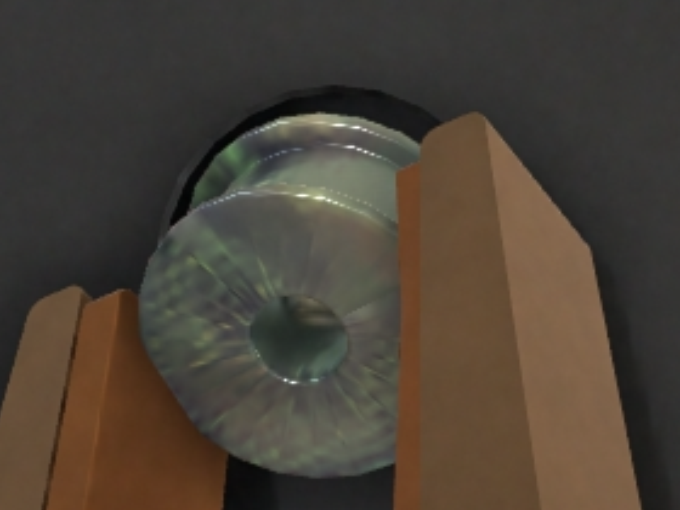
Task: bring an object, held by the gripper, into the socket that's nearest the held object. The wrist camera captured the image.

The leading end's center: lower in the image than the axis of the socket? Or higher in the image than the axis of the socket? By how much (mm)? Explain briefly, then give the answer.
Leading end at [337, 252], socket at [335, 262]
Gap along the axis ≈ 8.8 mm
Pushed straight in, it lands at [337, 252]
Its miss has a component of 9.8 px up in the image
Scale that way ≈ 14.19 px/mm
Offset = 9.8 / 14.19 = 0.7 mm
Answer: 0.7 mm higher

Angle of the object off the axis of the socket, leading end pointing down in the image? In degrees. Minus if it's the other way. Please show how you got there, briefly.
Leading end at [337, 252]
10 mm back along its center line: [301, 333]
If it were straight, that would be at [337, 253]
The difference has a component of 81.1 px down in the image
At about 16.53 px/mm, that's 81.1 / 16.53 = 4.9 mm
Its rear end leans asin(4.9 / 10) = 29° that way, so its leading end points up in the image
Answer: -29

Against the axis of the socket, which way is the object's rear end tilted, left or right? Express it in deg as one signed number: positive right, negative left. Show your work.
Leading end at [337, 252]
10 mm back along its center line: [301, 333]
If it were straight, that would be at [337, 253]
The difference has a component of 35.9 px left
At about 16.42 px/mm, that's 35.9 / 16.42 = 2.2 mm
Its rear end leans asin(2.2 / 10) = 13° that way, so its leading end points right
Answer: -13

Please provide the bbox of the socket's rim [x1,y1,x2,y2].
[155, 84, 512, 443]

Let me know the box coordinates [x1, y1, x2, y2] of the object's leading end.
[188, 111, 491, 384]

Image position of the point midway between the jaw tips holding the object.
[304, 284]

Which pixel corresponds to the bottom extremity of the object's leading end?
[355, 384]

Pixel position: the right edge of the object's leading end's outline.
[491, 270]

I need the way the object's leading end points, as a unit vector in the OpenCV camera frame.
[0.18, -0.40, 0.90]

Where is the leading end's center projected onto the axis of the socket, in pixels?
[334, 263]
